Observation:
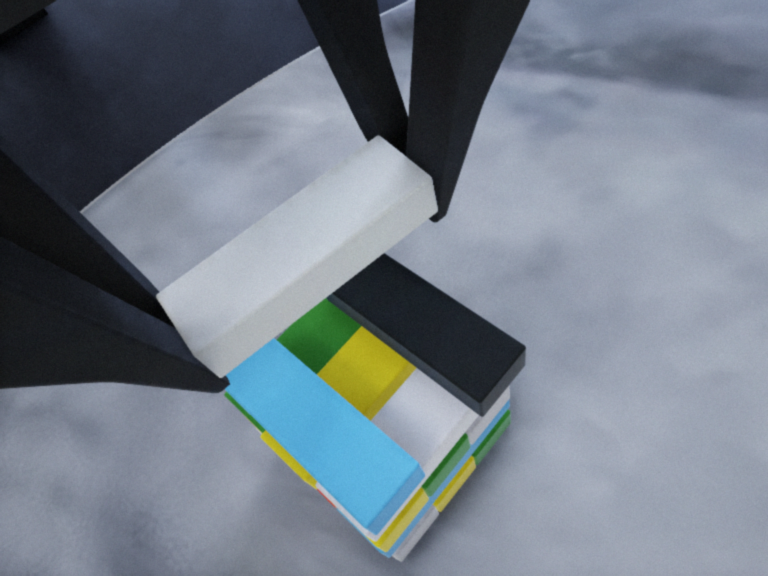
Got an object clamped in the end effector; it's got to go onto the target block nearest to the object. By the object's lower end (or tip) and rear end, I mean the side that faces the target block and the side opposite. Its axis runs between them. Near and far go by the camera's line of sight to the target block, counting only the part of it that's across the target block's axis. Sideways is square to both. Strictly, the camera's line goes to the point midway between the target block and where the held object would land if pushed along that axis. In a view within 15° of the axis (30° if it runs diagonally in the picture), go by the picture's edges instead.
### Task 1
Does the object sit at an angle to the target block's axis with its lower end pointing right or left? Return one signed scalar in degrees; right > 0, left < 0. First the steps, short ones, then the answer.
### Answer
Lower end at [311, 266]
10 mm back along its center line: [294, 235]
If it were straight, that would be at [294, 235]
The difference has a component of 0.0 px left
At about 5.66 px/mm, that's 0.0 / 5.66 = 0.0 mm
Its rear end leans asin(0.0 / 10) = 0° that way
=> 0
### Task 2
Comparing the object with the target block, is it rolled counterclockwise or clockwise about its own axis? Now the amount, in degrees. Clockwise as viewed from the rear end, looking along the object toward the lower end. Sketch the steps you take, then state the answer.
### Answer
Across its lower end, its midline runs from [200, 349] to [413, 189]
Matched to the target block, that would run from [212, 363] to [399, 180]
So it's rolled about 9° clockwise
=> clockwise, 9°
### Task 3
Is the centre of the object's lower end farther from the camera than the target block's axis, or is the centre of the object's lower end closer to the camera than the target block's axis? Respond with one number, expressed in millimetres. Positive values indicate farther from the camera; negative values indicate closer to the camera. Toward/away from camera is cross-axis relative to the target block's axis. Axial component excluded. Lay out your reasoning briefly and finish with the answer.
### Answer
Lower end at [311, 266], target block at [360, 369]
Gap along the axis ≈ 38.2 mm
Pushed straight on, it lands at [358, 349]
Its miss has a component of 18.1 px farther from the camera
Scale that way ≈ 3.62 px/mm
Offset = 18.1 / 3.62 = 5.0 mm
=> 5.0
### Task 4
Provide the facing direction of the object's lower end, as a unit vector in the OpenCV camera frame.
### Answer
[0.20, 0.51, 0.84]
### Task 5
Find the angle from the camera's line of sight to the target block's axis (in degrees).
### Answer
27°
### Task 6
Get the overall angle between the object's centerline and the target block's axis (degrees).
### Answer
0°
